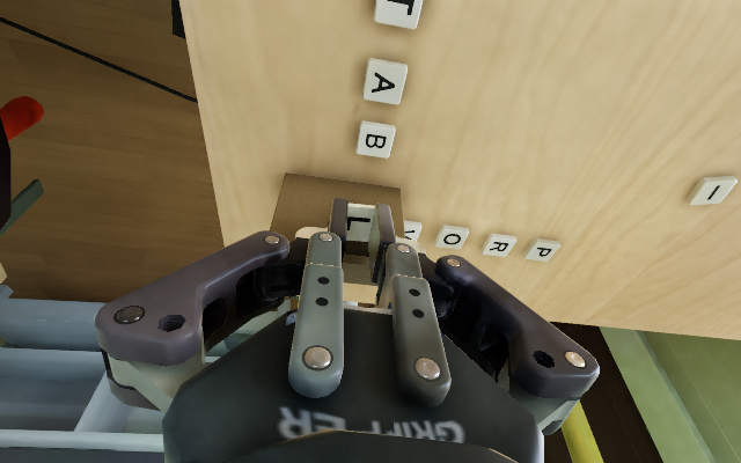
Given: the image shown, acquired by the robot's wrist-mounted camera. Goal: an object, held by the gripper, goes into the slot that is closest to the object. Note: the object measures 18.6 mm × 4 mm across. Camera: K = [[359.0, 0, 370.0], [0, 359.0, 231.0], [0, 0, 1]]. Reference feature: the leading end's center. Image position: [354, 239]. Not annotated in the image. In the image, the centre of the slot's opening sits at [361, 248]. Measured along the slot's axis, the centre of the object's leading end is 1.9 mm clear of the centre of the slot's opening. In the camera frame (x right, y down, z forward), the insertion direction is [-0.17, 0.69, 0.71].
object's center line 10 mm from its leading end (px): [357, 221]
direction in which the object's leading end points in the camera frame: [-0.18, 0.89, 0.42]
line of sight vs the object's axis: 64°
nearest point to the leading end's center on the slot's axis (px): [362, 246]
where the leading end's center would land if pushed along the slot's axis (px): [353, 242]
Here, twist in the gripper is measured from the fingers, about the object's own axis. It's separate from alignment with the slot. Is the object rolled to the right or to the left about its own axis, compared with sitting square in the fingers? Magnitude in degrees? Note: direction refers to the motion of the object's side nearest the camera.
8° right
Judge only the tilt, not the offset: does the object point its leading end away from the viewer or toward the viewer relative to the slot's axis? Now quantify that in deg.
20° toward
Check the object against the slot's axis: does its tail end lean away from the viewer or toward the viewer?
away
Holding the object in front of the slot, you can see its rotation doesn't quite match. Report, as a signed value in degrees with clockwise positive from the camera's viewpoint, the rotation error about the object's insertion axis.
-7 degrees
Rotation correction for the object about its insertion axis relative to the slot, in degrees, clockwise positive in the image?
+7
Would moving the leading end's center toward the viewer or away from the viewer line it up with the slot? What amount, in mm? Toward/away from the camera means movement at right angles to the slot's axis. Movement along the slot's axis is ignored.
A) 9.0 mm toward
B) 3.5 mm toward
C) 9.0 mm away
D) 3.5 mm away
B
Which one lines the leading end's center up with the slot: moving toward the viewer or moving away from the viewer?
toward
